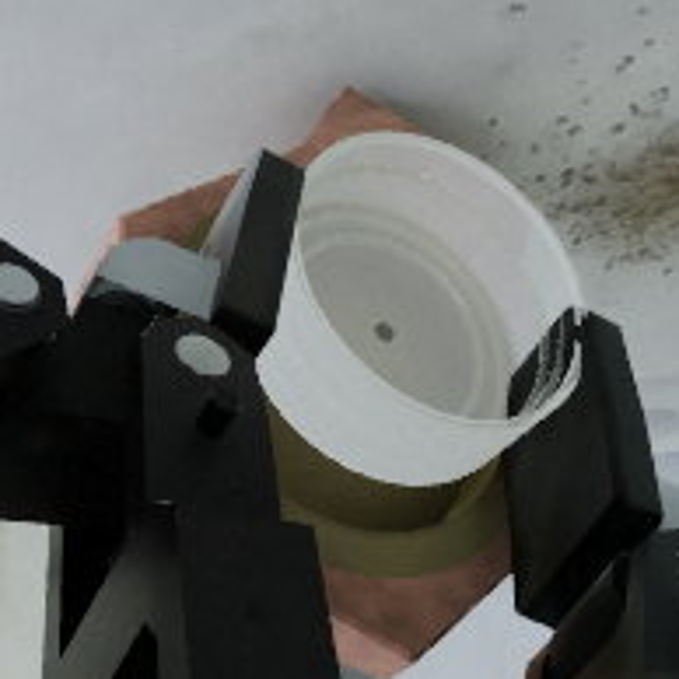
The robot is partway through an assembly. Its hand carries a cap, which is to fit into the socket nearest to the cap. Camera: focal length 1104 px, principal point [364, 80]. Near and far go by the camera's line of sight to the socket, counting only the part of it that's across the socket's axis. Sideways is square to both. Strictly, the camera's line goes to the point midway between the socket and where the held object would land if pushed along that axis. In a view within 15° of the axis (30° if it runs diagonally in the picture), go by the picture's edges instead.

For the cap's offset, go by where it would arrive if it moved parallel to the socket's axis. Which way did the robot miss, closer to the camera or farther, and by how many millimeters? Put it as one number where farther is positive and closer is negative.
+2.3 mm
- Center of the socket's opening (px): [360, 358]
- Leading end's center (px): [381, 335]
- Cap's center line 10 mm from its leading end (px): [415, 298]
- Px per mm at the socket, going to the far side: 5.6
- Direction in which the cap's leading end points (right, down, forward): [-0.45, 0.63, 0.63]
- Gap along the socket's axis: 4.0 mm
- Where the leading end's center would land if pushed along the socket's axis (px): [368, 348]
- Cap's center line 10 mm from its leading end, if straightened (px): [415, 299]
